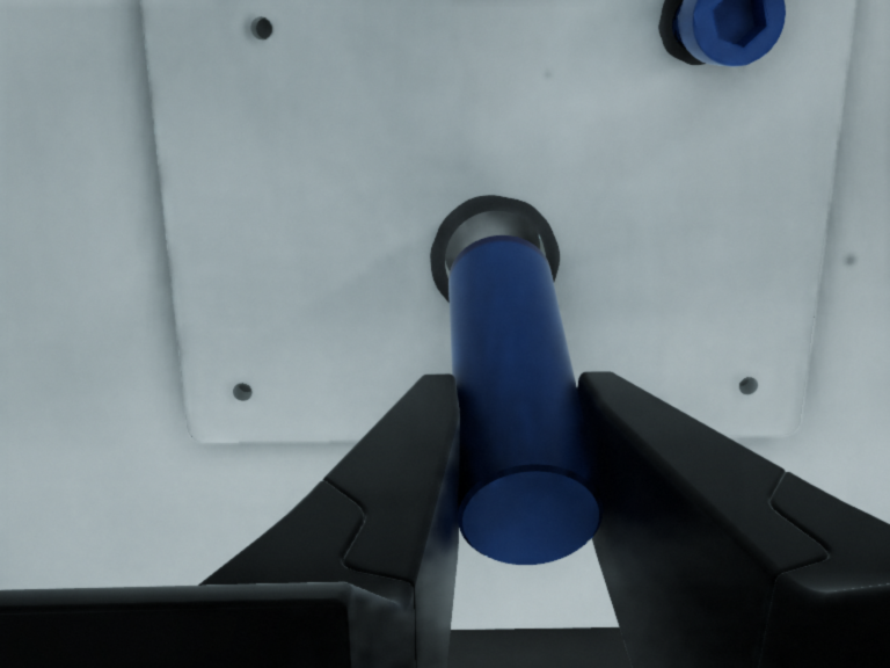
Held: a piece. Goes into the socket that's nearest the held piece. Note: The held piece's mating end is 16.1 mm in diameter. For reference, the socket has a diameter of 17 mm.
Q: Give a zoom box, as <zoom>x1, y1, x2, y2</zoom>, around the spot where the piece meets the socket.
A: <zoom>270, 188, 750, 668</zoom>
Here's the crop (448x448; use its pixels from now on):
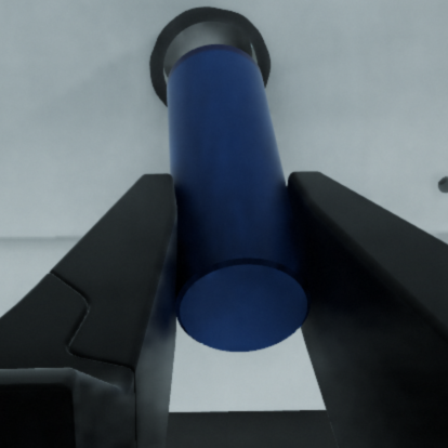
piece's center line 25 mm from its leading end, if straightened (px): [227, 130]
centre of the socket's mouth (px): [210, 68]
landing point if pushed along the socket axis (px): [209, 67]
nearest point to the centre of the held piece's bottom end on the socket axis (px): [215, 85]
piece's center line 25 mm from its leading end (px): [226, 177]

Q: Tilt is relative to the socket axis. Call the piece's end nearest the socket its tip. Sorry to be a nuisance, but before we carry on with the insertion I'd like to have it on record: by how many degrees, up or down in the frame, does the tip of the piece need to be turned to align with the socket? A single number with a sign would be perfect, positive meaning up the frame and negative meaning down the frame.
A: -17°

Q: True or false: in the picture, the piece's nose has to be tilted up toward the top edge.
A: False

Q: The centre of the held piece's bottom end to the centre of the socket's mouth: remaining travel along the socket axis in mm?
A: Unclear from nearly end-on: roughly 5 to 20 mm. A side view would settle it.
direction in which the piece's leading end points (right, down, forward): [-0.02, -0.58, 0.81]
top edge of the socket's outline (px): [211, 20]
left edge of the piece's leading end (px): [166, 84]
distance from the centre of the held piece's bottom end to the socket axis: 0 mm
